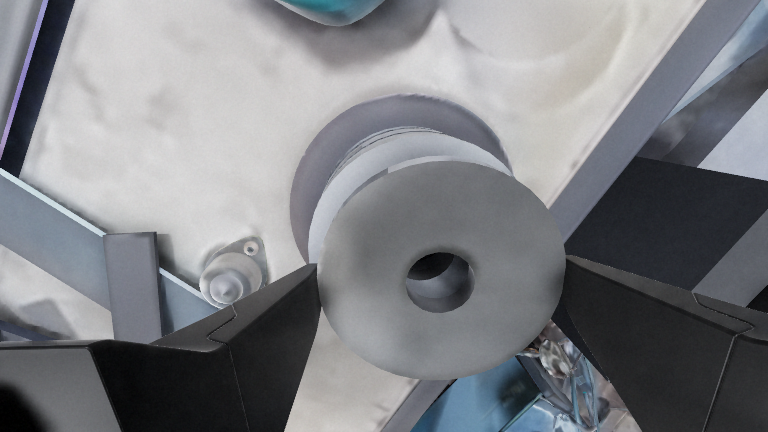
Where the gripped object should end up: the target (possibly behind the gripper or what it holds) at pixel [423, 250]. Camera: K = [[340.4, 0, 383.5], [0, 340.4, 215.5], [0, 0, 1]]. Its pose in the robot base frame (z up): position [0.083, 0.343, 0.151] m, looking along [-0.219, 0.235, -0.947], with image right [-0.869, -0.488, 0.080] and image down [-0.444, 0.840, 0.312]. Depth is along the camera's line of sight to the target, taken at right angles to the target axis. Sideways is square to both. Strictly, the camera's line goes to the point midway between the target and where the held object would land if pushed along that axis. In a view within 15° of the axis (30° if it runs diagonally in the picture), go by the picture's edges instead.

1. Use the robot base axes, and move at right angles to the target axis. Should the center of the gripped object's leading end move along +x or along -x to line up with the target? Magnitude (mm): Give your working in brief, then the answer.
Move right ≈ -1.2 mm, along [-0.58, -0.82, 0.00]
Move to the far side ≈ -6.3 mm, along [-0.82, 0.58, 0.00]
x: -1.2 × -0.58 + -6.3 × -0.82 = 5.9 mm
=> 5.9 mm +x
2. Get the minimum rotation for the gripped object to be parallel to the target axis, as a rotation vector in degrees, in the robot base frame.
[3, -4, 0]
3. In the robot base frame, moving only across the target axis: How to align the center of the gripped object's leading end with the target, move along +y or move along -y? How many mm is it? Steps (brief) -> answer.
Move right ≈ -1.2 mm, along [-0.58, -0.82, 0.00]
Move to the far side ≈ -6.3 mm, along [-0.82, 0.58, 0.00]
y: -1.2 × -0.82 + -6.3 × 0.58 = -2.7 mm
=> 2.7 mm -y
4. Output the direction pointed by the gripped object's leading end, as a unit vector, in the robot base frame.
[-0.07, -0.06, -1.00]
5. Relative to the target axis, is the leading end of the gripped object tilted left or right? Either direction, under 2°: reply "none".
Right
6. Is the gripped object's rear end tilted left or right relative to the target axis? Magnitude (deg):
5° left
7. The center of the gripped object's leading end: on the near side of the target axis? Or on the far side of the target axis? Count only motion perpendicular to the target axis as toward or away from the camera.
Far side
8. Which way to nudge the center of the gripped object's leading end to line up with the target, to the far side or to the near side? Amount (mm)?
6.3 mm to the near side
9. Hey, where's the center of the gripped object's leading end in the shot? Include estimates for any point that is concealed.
x=436, y=270
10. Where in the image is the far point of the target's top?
x=463, y=335
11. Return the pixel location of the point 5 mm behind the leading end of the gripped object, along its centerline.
x=438, y=278
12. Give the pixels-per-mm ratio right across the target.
3.1
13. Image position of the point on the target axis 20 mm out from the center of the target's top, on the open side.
x=436, y=280
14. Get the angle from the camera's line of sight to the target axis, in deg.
26
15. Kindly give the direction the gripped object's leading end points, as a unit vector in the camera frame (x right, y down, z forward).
[0.01, -0.33, 0.94]
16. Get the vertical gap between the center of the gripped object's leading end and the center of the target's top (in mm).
4.1
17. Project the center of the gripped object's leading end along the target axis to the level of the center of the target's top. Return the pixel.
x=433, y=264
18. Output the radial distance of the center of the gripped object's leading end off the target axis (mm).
6.5
